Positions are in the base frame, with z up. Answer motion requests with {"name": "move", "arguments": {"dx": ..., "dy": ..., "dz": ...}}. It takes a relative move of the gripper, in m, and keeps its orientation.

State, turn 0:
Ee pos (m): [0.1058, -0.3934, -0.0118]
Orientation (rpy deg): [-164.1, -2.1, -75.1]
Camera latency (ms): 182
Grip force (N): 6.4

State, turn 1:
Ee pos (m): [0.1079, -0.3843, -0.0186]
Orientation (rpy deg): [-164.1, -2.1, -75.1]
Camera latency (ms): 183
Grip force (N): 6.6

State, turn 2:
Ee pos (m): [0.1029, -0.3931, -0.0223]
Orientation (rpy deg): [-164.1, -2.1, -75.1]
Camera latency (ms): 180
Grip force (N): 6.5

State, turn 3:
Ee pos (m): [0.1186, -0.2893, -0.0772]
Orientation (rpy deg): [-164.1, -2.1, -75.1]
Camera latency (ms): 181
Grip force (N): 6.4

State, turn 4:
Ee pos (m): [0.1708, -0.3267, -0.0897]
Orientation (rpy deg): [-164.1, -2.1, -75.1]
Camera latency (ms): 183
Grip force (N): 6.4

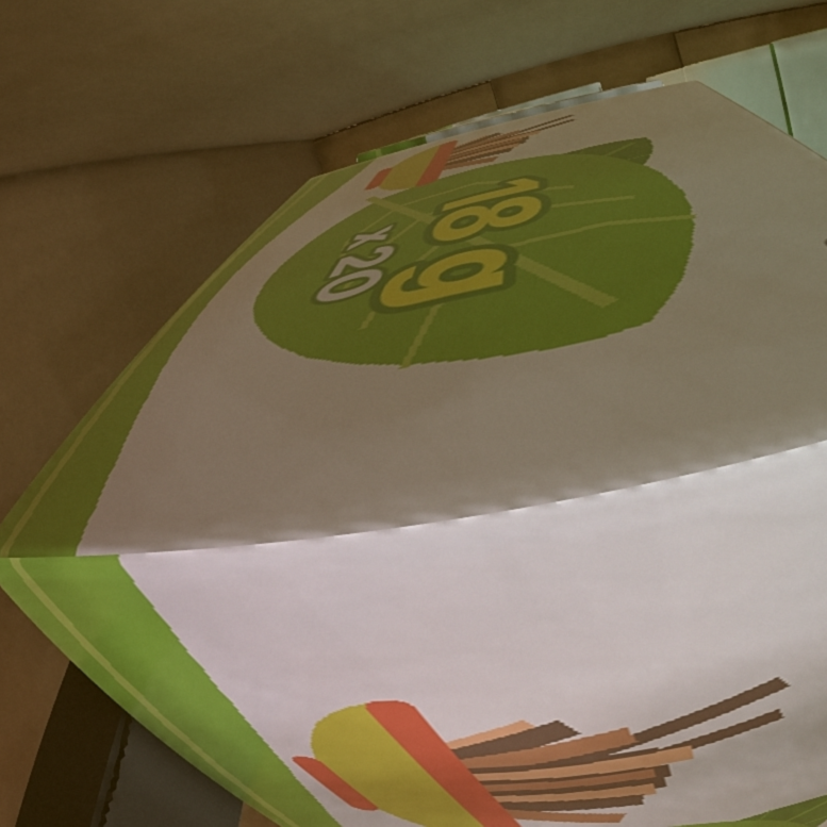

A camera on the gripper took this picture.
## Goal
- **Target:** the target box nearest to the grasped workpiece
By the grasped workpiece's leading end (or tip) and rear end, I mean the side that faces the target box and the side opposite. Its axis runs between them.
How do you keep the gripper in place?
{"name": "move", "arguments": {"dx": 0.0000, "dy": 0.0000, "dz": 0.0000}}
